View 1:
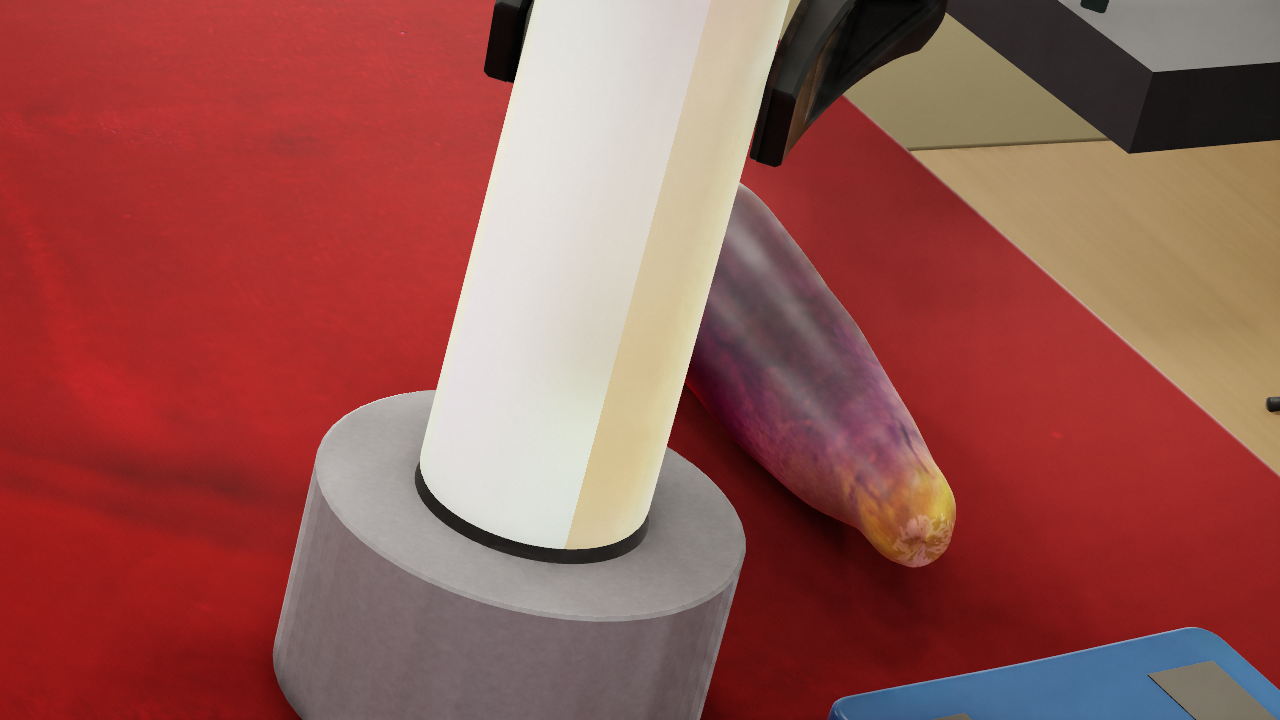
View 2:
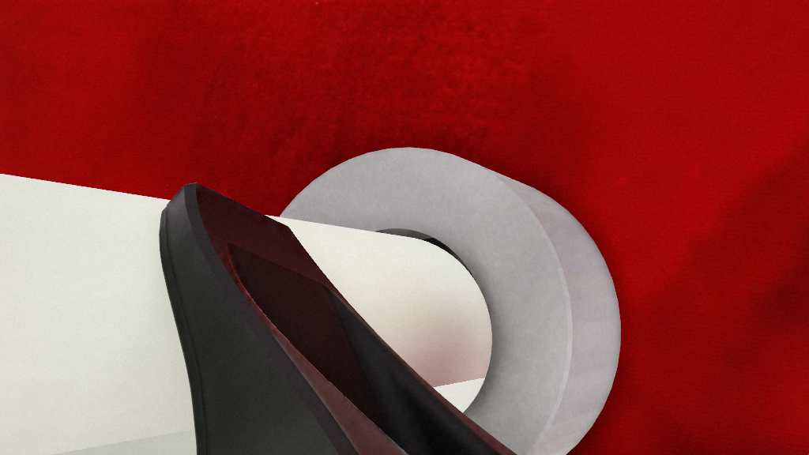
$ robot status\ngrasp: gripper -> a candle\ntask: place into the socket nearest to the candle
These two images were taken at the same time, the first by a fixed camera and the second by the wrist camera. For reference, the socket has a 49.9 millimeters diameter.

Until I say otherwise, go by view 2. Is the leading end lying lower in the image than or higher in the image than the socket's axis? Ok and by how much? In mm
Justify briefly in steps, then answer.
Leading end at (400, 336), socket at (392, 328)
Gap along the axis ≈ 0.4 mm
Pushed straight in, it lands at (401, 336)
Its miss has a component of 7.8 px down in the image
Scale that way ≈ 4.1 px/mm
Offset = 7.8 / 4.1 = 1.9 mm
Final answer: Lower, 1.9 mm
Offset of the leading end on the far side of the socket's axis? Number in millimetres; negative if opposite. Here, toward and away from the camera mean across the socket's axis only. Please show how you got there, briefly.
View 2: leading end at (400, 336), socket at (392, 328)
View 1: leading end at (532, 489), socket at (532, 498)
Let g be the gap along the axis, d the offset away from view 2's camera, and s the offset downward in view 2
s ≈ 1.9 mm
In view 2 it looks -2.0 mm out along the axis: 0.46 g + 0.89 d - 0.01 s = -2.0
In view 1 it looks 1.8 mm out along the axis: 0.88 g - 0.34 d + 0.34 s = 1.8
Solving: g = 0.4 mm, d = -2.4 mm
Final answer: -2.4
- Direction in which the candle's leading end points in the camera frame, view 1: [-0.23, 0.87, 0.44]
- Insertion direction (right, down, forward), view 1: [-0.22, 0.86, 0.45]
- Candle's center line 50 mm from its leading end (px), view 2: (286, 343)
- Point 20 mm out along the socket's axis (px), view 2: (352, 329)
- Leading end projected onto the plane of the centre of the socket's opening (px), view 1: (532, 491)
